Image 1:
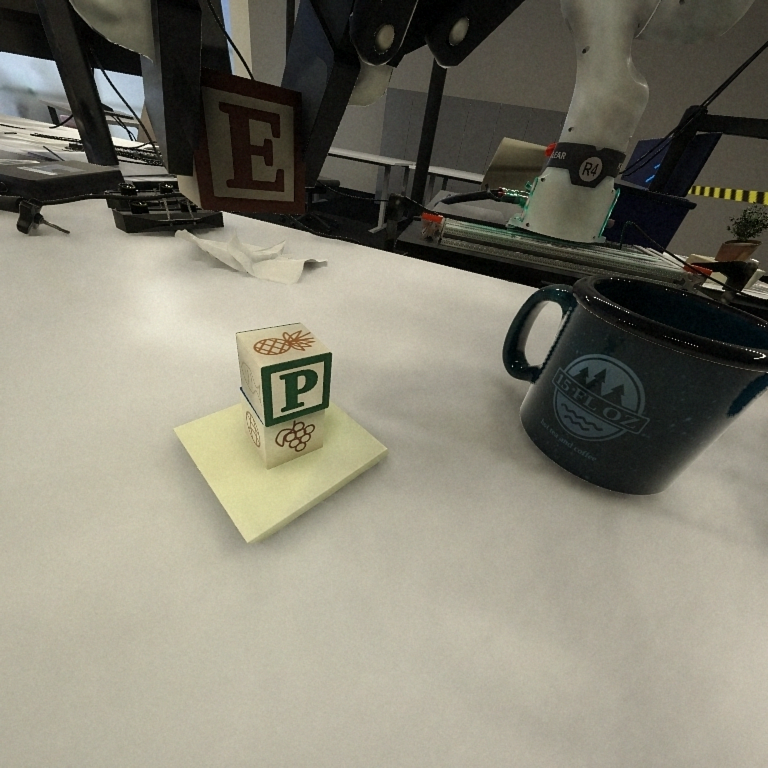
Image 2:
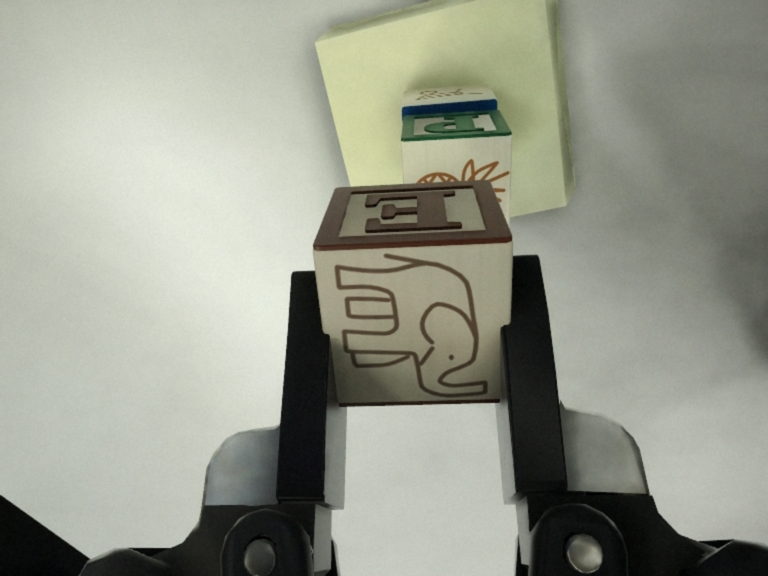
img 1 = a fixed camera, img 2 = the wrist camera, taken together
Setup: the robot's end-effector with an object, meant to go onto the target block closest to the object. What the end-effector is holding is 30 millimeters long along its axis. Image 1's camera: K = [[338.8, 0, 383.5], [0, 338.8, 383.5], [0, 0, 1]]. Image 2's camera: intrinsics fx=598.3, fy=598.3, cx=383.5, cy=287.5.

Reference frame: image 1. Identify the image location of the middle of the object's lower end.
[241, 203]
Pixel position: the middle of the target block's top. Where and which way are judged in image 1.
[283, 342]
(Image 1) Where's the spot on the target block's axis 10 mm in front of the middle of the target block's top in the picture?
[283, 319]
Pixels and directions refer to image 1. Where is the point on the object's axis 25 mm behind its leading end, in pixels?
[233, 102]
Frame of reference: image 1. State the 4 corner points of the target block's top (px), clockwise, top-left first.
[234, 332], [301, 321], [333, 352], [260, 368]
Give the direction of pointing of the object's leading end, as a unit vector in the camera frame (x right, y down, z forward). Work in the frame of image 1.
[-0.14, 0.82, 0.55]
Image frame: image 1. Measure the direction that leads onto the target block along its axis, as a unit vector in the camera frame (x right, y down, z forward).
[-0.14, 0.81, 0.57]
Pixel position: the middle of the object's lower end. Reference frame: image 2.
[415, 254]
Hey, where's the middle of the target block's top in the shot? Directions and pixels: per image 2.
[456, 189]
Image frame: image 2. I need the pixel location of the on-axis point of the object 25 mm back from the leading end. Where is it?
[415, 315]
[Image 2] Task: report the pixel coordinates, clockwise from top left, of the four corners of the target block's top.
[399, 138], [513, 131], [510, 236], [405, 241]
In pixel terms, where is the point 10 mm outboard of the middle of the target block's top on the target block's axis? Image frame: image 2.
[459, 201]
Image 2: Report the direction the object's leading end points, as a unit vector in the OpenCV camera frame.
[0.04, -0.45, 0.89]
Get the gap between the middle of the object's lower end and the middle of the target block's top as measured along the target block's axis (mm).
50.1 mm
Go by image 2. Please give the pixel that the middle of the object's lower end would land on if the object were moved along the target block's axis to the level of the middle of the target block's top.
[416, 178]
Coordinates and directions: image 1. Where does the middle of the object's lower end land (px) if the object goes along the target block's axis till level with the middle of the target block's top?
[253, 342]
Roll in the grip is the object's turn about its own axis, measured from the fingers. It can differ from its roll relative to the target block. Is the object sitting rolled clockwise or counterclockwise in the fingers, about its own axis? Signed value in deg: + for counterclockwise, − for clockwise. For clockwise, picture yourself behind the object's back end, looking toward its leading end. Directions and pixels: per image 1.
-1
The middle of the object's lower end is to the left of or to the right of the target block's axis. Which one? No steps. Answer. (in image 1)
left
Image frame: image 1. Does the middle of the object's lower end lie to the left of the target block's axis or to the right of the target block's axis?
left
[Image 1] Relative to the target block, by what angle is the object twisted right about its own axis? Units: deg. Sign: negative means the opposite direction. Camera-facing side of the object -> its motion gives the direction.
0
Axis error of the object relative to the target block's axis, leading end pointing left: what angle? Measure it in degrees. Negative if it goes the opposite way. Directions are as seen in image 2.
1
